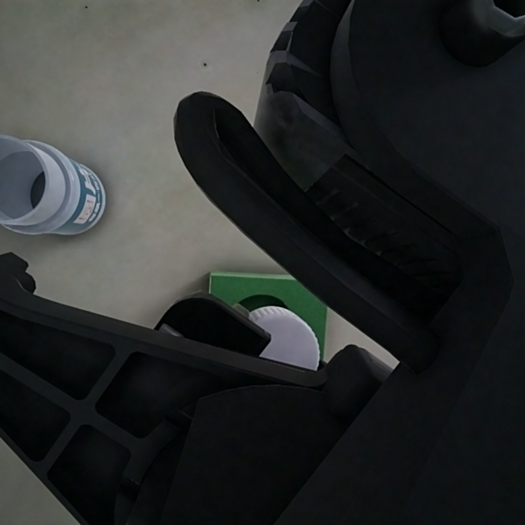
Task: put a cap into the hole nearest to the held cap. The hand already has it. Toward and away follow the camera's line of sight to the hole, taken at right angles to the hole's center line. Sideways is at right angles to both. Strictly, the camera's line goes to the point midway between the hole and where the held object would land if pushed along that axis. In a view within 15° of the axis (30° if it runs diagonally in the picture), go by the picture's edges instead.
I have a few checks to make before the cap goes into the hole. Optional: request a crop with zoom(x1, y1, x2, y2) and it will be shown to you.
zoom(190, 260, 330, 400)
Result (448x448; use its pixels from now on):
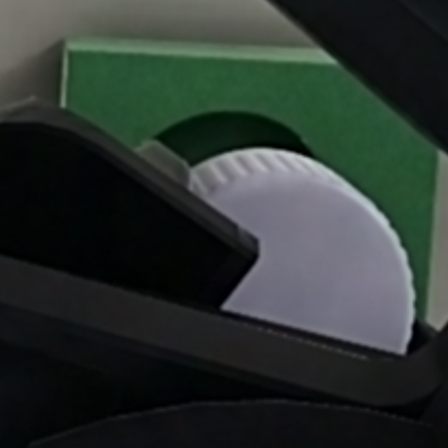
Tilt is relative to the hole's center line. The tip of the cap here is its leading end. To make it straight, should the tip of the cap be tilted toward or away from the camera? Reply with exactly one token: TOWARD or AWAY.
TOWARD
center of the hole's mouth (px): (226, 227)
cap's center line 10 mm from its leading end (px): (268, 294)
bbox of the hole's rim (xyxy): [108, 110, 340, 342]
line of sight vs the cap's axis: 17°
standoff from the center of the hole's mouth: 27 mm
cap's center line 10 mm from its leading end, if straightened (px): (269, 297)
